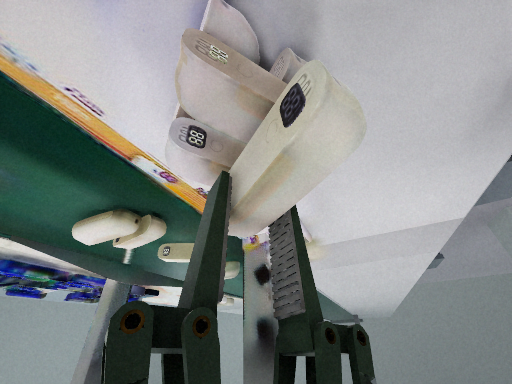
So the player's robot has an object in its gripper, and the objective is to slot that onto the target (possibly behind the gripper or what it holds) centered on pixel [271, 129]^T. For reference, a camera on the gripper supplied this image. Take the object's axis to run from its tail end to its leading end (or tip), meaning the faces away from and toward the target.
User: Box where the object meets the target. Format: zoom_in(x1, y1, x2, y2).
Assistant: zoom_in(170, 10, 450, 290)
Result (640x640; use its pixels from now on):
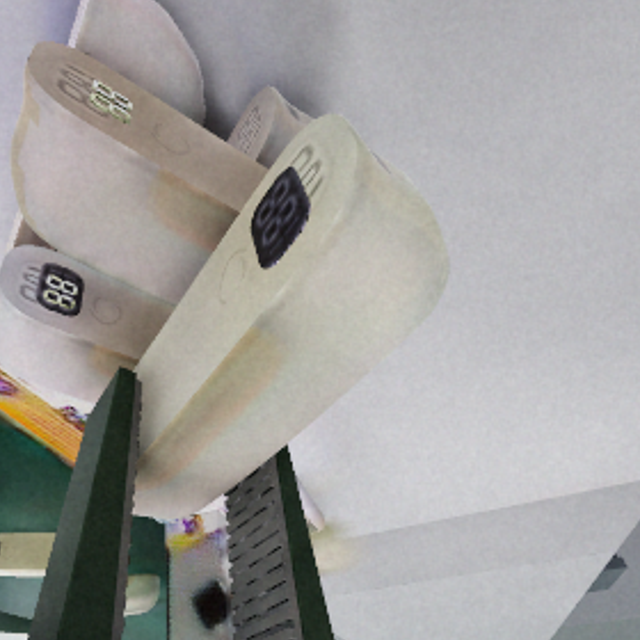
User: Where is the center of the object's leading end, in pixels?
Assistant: [219, 330]
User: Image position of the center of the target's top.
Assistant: [232, 272]
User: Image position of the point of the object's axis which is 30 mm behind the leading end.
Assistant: [232, 419]
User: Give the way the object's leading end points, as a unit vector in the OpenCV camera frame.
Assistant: [-0.07, -0.78, 0.62]
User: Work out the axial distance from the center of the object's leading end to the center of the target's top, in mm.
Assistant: 7.3 mm
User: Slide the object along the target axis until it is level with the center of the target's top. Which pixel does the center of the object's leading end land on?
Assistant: [217, 311]
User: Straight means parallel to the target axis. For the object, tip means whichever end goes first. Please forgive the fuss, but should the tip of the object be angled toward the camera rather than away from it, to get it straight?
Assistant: Yes
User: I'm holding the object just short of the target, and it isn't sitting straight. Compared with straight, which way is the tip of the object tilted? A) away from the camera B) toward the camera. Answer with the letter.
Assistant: A
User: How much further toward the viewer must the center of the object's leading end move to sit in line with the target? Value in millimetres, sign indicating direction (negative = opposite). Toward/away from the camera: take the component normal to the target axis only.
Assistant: 12.4
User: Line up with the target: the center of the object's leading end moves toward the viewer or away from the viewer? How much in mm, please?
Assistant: toward, 12.4 mm
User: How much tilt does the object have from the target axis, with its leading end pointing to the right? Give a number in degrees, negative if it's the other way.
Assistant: -2
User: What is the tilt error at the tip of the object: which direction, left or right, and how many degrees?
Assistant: Left, 2°
